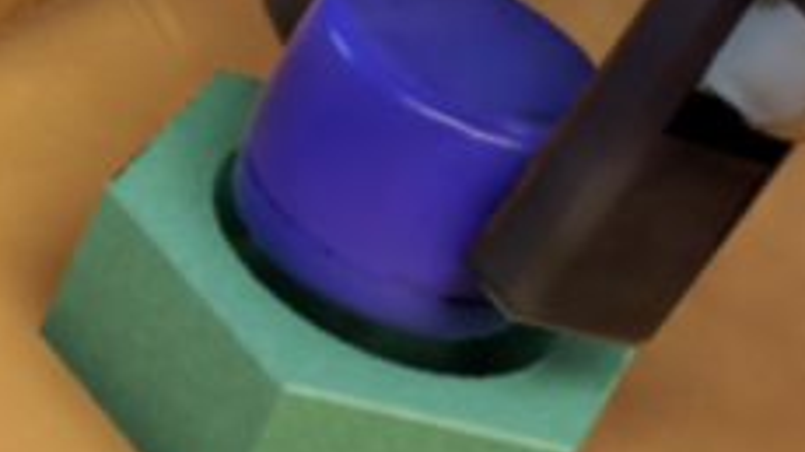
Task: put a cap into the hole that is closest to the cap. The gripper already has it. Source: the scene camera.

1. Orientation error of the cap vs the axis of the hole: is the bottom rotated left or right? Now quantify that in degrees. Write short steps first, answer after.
Bottom at (380, 238)
20 mm back along its center line: (467, 61)
If it were straight, that would be at (468, 65)
The difference has a component of 2.5 px left
At about 11.24 px/mm, that's 2.5 / 11.24 = 0.2 mm
Its top leans asin(0.2 / 20) = 1° that way, so its bottom points right
=> 1 degree right

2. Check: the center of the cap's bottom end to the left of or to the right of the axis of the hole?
Left

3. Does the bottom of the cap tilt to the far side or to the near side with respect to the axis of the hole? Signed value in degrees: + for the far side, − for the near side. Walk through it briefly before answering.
Bottom at (380, 238)
20 mm back along its center line: (467, 61)
If it were straight, that would be at (468, 65)
The difference has a component of 2.4 px to the far side
At about 5.23 px/mm, that's 2.4 / 5.23 = 0.5 mm
Its top leans asin(0.5 / 20) = 1° that way, so its bottom points to the near side
=> -1

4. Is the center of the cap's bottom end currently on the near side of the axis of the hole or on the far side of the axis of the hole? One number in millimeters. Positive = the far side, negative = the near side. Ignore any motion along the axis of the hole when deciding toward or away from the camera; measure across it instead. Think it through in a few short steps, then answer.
Bottom at (380, 238), hole at (390, 250)
Gap along the axis ≈ 1.8 mm
Pushed straight in, it lands at (373, 253)
Its miss has a component of 10.3 px to the near side
Scale that way ≈ 5.64 px/mm
Offset = 10.3 / 5.64 = 1.8 mm
=> -1.8
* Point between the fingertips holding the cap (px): (448, 189)
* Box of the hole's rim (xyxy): [212, 131, 562, 376]
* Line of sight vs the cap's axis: 60 degrees
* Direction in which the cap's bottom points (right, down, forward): [-0.41, 0.81, 0.41]
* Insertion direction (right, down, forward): [-0.42, 0.80, 0.43]
